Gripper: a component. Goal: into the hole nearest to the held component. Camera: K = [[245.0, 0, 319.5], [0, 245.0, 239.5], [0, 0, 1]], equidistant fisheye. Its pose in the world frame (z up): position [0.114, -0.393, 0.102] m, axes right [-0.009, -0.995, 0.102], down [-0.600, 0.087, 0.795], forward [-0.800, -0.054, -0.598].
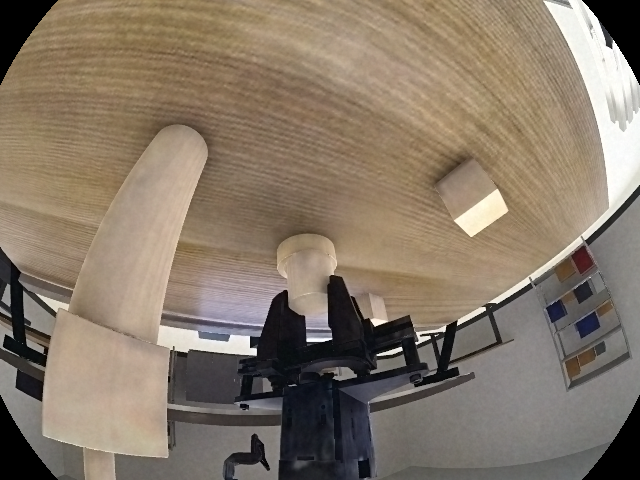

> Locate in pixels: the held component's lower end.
(309, 263)
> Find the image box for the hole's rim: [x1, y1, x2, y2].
[283, 255, 330, 279]
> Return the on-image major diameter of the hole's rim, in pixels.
47 px
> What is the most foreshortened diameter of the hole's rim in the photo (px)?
24 px
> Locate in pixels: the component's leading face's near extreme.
(307, 249)
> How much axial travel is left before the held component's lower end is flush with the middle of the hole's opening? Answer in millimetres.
3.2 mm
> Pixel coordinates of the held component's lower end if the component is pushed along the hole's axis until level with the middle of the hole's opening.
(308, 259)
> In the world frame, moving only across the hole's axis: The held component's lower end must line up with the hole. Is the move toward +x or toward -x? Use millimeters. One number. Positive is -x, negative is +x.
+11.1
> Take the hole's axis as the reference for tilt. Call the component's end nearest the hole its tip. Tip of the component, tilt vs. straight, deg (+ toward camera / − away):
-6°
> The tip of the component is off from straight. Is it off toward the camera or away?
away
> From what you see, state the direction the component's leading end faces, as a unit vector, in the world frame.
[-0.10, 0.01, -0.99]
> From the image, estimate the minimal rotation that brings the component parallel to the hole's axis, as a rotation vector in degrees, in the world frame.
[-1, -6, 0]
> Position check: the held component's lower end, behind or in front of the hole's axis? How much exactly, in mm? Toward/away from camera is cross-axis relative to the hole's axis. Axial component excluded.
in front, 11.1 mm
